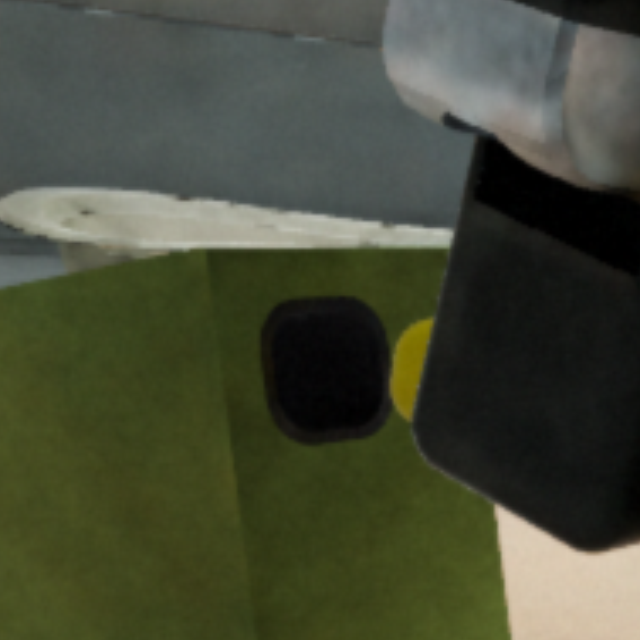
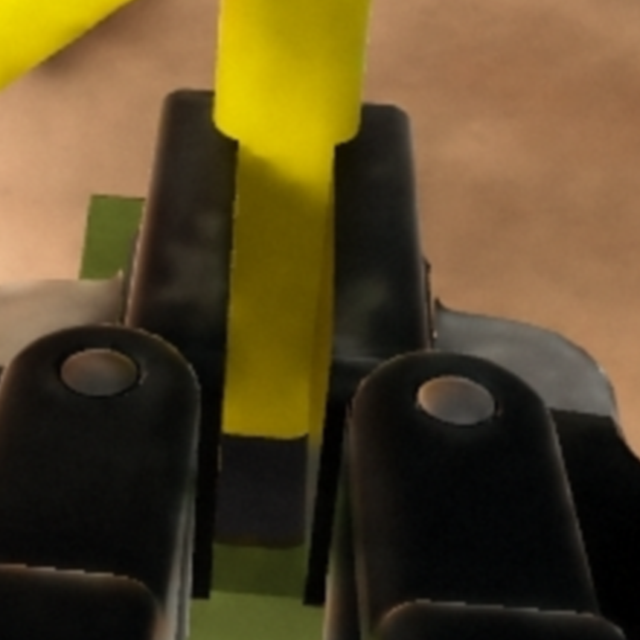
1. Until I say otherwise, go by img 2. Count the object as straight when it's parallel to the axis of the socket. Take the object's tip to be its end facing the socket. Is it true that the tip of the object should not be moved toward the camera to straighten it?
Yes
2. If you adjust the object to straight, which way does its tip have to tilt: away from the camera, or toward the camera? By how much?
Away from the camera, 23 degrees
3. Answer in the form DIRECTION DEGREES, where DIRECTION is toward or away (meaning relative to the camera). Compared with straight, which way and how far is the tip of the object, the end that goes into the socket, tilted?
toward 23
